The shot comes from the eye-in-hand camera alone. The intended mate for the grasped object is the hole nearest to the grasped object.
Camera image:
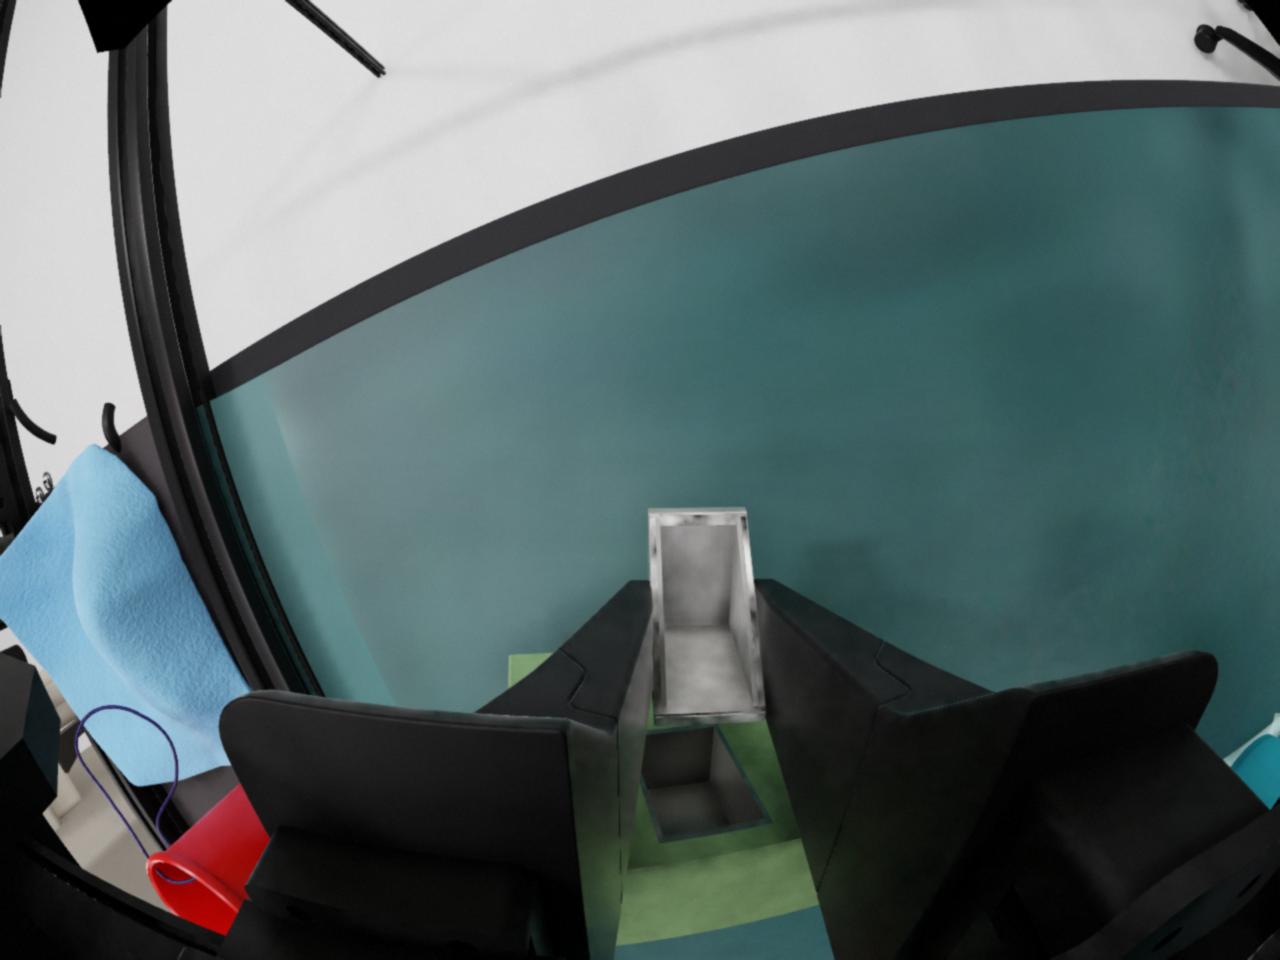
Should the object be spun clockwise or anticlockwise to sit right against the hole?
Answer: anticlockwise

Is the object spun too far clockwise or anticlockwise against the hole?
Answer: clockwise

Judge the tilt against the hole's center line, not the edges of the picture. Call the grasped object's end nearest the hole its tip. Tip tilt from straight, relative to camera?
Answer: 6° away from the camera.

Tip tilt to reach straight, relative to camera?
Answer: 6° toward the camera.

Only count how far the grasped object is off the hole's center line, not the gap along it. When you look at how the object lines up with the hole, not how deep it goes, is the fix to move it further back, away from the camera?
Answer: No

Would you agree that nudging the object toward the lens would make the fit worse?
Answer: No
